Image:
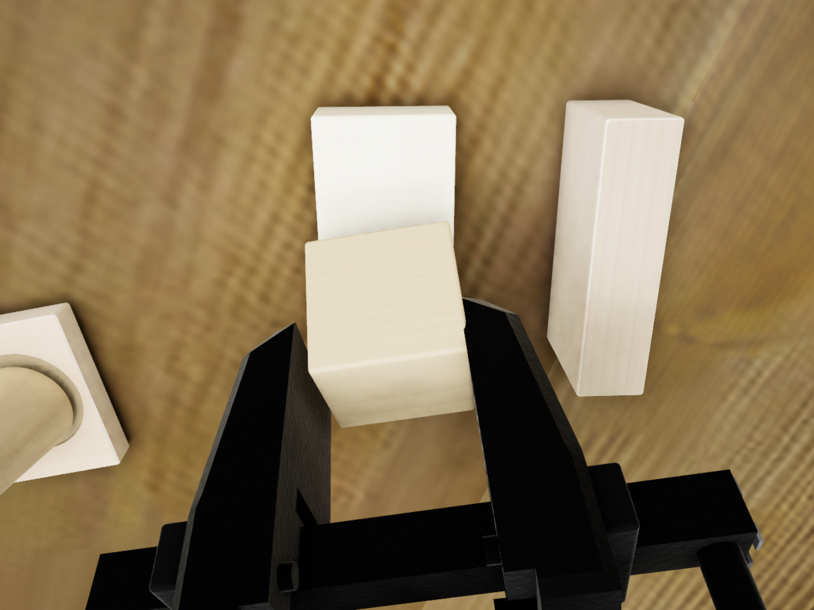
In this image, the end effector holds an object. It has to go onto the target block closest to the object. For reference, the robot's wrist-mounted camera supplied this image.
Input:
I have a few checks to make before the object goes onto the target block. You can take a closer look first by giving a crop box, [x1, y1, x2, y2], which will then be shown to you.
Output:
[260, 0, 760, 500]
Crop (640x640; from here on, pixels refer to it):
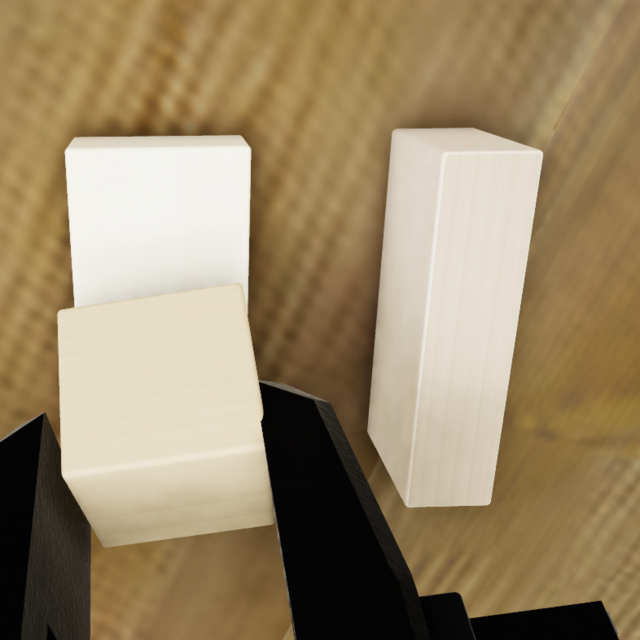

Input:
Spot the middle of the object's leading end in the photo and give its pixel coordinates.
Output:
(161, 345)

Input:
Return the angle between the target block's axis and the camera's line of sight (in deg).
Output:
19°

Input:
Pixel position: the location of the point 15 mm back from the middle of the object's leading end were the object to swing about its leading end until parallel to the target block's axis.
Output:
(162, 381)

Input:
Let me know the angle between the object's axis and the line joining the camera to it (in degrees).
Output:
56°

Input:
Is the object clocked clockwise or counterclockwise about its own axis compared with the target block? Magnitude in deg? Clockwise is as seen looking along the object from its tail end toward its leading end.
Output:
Counterclockwise, 9°

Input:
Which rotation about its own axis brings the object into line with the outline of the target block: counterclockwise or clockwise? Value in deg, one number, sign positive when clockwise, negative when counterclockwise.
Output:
9

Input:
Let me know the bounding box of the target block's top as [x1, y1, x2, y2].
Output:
[63, 145, 252, 478]

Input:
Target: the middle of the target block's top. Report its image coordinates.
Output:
(161, 324)

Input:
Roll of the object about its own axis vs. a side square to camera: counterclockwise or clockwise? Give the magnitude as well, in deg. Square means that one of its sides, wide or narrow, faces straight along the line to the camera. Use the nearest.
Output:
Counterclockwise, 5°

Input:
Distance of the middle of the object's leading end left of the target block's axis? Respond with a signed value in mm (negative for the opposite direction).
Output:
0

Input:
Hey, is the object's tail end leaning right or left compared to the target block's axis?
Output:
Right

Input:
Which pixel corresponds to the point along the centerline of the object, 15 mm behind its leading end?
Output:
(169, 425)

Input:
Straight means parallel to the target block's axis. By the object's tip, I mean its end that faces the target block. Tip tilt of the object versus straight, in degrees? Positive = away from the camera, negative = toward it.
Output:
-35°

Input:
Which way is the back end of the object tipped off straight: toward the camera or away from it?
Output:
The back end is tipped away from the camera.

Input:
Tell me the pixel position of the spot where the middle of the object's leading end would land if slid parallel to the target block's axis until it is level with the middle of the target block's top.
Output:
(161, 324)

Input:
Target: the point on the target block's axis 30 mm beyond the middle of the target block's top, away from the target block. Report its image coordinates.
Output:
(162, 393)

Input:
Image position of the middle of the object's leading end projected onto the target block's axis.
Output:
(162, 345)

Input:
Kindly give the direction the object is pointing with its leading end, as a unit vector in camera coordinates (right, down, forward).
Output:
[-0.10, -0.85, 0.51]

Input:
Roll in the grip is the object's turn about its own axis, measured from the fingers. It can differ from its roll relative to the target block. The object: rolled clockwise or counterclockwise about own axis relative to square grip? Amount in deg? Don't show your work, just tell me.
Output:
Clockwise, 1°

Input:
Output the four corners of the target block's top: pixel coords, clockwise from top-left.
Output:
(63, 147), (252, 145), (245, 474), (84, 478)
